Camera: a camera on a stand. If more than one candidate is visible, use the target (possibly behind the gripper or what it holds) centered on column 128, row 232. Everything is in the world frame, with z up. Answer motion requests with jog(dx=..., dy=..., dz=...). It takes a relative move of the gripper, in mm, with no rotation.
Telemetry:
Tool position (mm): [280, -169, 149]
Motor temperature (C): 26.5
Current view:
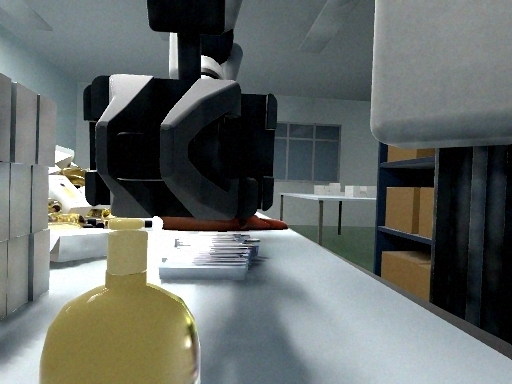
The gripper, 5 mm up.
jog(dx=0, dy=0, dz=5)
